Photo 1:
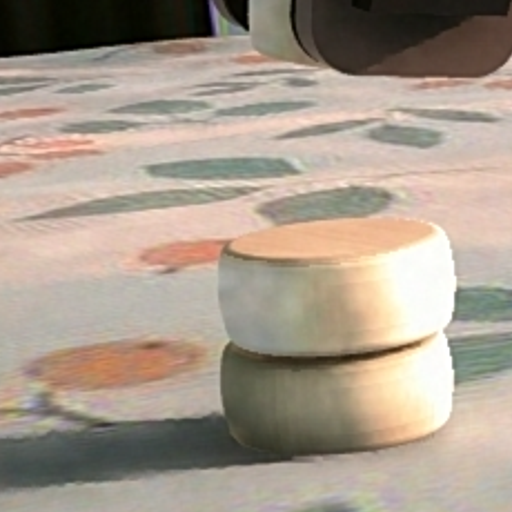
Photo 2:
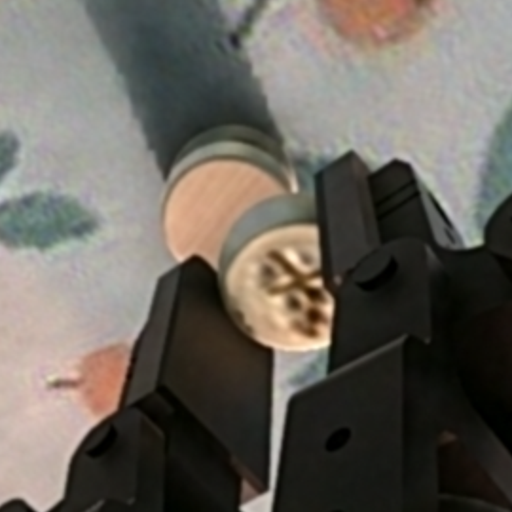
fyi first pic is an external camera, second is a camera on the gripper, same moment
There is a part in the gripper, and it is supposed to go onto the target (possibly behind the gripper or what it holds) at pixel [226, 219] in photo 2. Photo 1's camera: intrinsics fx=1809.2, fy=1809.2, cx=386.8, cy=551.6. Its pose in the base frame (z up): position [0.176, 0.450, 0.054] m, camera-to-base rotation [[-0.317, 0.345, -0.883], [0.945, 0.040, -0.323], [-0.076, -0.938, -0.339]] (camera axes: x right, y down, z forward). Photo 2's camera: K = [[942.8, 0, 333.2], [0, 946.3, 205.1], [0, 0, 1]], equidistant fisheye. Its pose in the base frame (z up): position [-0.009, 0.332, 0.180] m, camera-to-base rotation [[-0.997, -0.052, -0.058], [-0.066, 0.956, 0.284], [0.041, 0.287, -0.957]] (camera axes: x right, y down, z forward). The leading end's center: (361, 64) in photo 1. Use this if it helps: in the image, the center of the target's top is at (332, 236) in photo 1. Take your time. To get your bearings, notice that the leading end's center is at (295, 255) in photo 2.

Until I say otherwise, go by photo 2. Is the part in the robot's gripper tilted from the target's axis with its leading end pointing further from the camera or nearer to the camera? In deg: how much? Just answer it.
10.2° nearer
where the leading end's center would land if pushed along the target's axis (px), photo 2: (295, 224)
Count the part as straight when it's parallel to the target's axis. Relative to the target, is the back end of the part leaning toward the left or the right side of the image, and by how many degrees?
Toward the right side, 3.7 degrees
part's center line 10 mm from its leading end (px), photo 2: (299, 289)
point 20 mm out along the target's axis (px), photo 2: (217, 258)
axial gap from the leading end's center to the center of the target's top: 16 mm
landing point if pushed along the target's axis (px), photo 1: (373, 214)
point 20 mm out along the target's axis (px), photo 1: (314, 37)
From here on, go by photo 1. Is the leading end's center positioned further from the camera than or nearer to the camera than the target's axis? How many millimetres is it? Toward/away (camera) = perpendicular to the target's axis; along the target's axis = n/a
11 mm further
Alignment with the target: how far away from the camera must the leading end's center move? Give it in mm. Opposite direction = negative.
-11
